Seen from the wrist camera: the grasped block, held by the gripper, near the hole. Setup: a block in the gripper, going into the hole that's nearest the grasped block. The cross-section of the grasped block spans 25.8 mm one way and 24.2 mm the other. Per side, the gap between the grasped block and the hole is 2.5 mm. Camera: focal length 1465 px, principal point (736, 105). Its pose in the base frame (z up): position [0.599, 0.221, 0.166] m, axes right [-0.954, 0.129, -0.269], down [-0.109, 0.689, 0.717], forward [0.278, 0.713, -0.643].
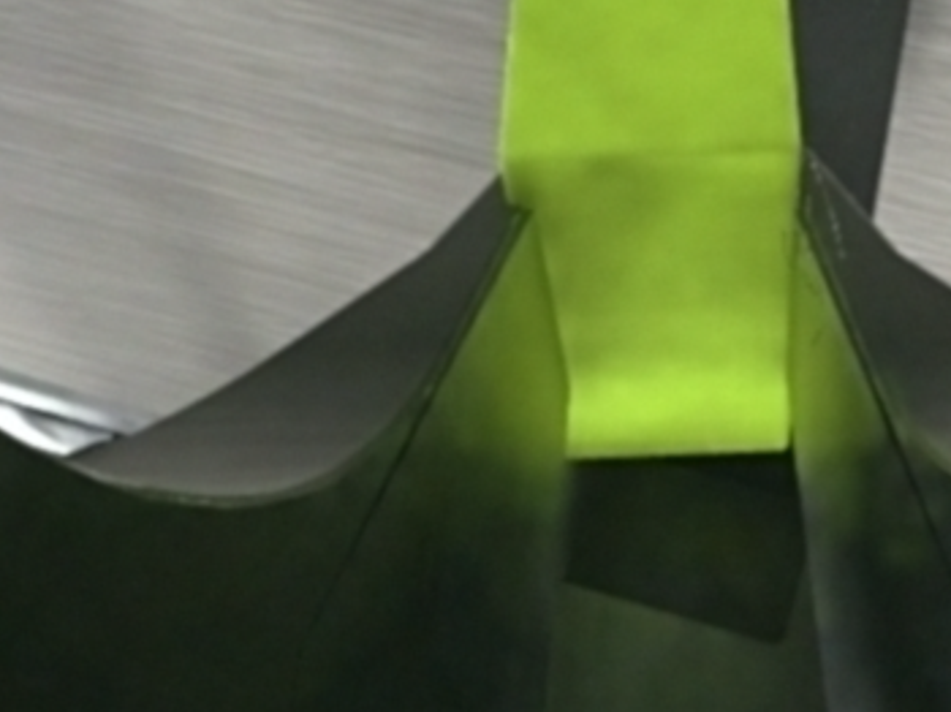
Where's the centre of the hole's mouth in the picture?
(687, 470)
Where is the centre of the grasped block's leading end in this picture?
(673, 351)
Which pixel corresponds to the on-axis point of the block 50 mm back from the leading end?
(649, 41)
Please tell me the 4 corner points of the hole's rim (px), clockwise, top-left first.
(606, 319), (852, 385), (782, 647), (505, 564)
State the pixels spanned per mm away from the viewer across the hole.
8.6
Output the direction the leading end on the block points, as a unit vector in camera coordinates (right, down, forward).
[0.01, 0.66, 0.75]
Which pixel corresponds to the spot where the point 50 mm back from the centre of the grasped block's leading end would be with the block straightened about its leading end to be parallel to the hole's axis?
(678, 40)
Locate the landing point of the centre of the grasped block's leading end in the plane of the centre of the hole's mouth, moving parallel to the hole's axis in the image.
(673, 364)
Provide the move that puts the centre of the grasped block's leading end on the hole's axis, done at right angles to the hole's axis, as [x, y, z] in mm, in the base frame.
[-5.3, 0.9, 12.0]
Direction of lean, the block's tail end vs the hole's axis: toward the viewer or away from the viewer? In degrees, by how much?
toward, 0.2°
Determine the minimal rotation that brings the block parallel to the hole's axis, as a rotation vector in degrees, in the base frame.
[1, 0, -3]
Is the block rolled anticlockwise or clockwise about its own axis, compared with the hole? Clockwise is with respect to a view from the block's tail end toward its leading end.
anticlockwise
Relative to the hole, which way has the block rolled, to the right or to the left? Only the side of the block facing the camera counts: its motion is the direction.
right
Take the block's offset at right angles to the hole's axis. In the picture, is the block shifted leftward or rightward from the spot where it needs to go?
It's shifted leftward.
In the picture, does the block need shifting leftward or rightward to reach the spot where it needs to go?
It needs shifting rightward.
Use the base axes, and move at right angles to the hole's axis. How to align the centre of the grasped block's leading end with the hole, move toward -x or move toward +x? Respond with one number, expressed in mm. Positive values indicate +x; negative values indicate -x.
-5.3
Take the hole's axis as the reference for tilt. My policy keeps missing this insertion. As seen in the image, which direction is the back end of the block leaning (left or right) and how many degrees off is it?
Left, 2.8 degrees
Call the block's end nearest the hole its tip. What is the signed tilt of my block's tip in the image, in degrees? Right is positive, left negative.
2.8°
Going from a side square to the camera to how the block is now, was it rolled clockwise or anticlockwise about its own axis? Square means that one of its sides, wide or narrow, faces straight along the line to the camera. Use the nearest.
clockwise
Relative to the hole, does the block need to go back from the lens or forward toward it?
Forward toward the lens, 13.0 mm.
